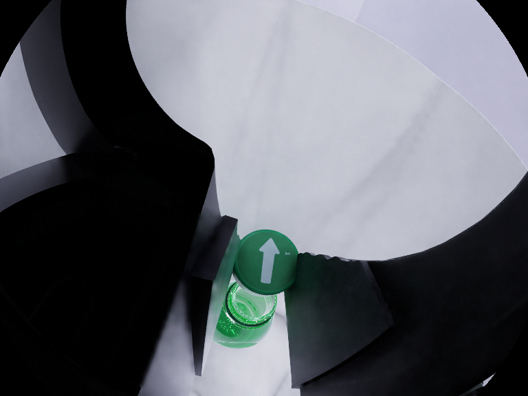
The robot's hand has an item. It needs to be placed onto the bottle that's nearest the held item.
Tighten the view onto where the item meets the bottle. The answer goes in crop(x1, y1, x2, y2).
crop(200, 210, 350, 360)
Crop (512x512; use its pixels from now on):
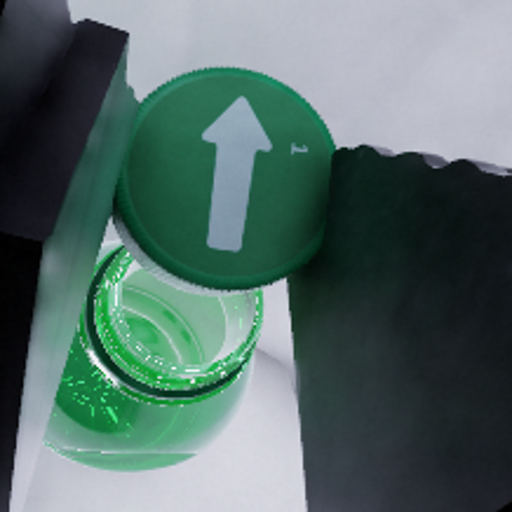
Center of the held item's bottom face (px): (214, 191)
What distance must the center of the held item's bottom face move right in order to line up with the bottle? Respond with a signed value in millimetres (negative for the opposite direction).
+0.9
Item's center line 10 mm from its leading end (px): (229, 177)
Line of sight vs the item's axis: 15°
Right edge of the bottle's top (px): (265, 303)
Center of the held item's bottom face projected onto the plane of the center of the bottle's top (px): (185, 232)
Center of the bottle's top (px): (189, 299)
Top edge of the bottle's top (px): (191, 227)
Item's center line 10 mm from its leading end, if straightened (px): (234, 162)
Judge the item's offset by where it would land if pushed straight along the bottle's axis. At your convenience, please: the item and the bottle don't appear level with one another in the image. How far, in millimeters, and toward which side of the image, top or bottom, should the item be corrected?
Toward the bottom, 11.5 mm
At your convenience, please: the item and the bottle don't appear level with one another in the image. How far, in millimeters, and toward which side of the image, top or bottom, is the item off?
Toward the top, 11.5 mm
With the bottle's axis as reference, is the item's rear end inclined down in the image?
Yes
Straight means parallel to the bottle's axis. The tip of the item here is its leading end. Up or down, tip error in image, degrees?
Up 12°
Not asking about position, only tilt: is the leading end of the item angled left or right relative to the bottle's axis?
Right
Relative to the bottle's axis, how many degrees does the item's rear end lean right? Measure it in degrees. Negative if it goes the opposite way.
-4
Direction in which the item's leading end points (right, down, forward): [-0.19, 0.49, 0.85]
